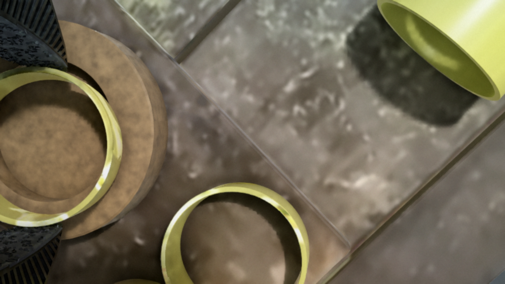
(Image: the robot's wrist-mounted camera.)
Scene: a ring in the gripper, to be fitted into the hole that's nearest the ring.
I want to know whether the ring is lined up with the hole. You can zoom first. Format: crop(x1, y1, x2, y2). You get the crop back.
crop(0, 10, 270, 280)
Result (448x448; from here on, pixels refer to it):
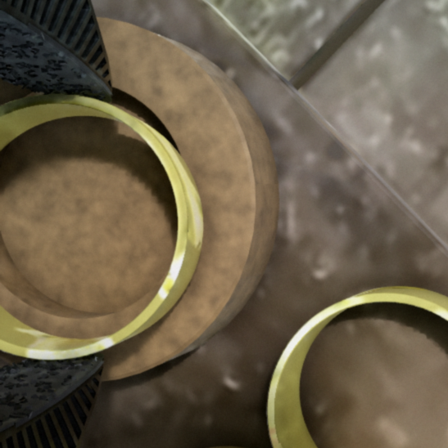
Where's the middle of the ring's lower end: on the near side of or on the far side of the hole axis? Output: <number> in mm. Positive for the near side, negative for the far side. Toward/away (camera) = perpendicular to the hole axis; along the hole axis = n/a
4.6
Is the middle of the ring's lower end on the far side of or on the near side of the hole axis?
Near side
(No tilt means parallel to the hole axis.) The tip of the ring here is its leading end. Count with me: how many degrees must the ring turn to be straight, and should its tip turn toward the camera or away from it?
13 degrees, toward the camera.
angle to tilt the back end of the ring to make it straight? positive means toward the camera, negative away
-13°
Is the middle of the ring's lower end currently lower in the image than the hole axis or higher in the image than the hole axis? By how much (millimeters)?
5.9 mm lower
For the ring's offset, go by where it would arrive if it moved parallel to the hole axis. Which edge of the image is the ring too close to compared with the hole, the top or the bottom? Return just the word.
bottom
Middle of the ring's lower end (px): [83, 227]
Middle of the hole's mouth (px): [77, 200]
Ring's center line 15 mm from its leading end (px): [62, 226]
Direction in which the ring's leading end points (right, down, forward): [-0.07, 0.02, 1.00]
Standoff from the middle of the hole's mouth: 6.4 mm
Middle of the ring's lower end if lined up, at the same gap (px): [62, 200]
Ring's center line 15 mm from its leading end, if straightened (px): [46, 229]
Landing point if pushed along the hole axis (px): [98, 225]
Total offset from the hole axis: 7.5 mm
